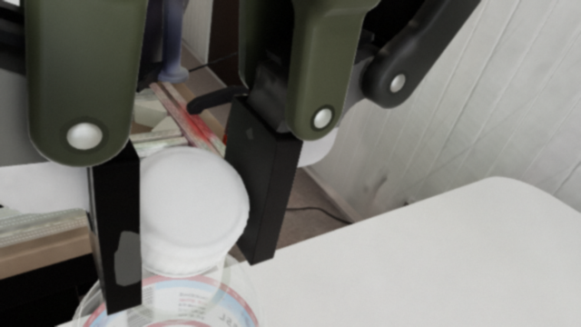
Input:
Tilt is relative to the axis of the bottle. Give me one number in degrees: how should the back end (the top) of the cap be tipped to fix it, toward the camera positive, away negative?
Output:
-23°

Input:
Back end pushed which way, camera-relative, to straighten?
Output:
Away from the camera.

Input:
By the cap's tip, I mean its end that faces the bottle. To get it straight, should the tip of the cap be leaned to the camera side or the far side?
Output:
Lean it 23° to the camera side.

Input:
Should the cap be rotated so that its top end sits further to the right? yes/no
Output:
no

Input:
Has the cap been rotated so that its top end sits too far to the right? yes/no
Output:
yes

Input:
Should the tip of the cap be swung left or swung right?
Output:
It should be swung right.
